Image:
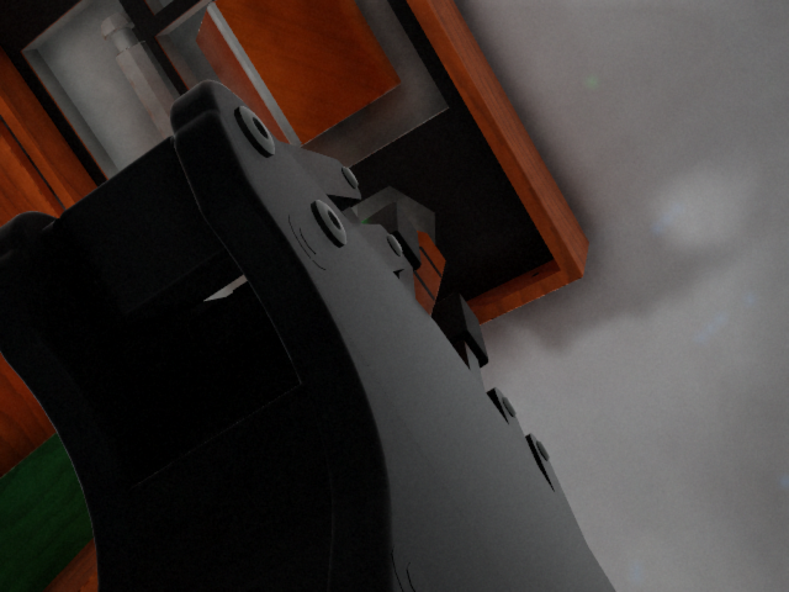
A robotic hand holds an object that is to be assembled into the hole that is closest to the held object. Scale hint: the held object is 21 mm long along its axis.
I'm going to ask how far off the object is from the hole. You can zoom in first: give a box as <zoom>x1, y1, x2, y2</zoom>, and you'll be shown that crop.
<zoom>270, 90, 570, 390</zoom>
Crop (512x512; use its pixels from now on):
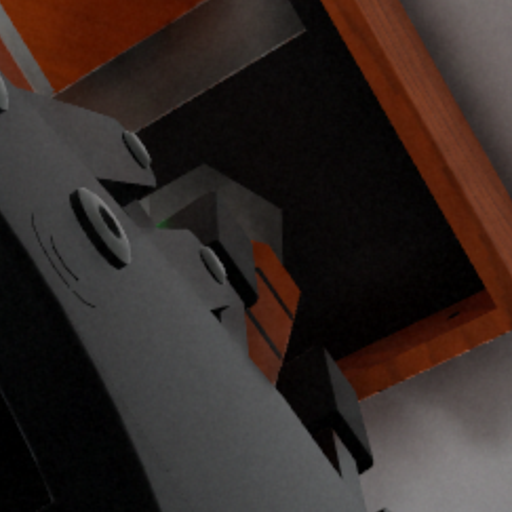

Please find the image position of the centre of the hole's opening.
(208,248)

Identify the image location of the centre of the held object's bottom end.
(226,296)

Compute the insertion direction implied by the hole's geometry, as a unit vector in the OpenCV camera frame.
[0.26, -0.37, 0.89]

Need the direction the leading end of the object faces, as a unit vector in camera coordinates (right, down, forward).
[0.18, -0.49, 0.85]

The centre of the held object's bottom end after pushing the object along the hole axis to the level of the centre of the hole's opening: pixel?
(265,244)

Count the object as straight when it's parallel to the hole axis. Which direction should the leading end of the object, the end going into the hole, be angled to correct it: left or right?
right

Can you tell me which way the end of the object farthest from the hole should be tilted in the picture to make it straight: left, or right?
Left

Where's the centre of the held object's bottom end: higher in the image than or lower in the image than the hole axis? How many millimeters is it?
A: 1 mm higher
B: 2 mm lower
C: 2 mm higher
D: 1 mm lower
A

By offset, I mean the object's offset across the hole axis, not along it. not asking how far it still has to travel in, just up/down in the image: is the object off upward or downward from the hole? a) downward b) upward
b

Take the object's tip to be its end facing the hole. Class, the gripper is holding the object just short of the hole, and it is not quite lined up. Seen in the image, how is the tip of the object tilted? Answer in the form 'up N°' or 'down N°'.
up 7°
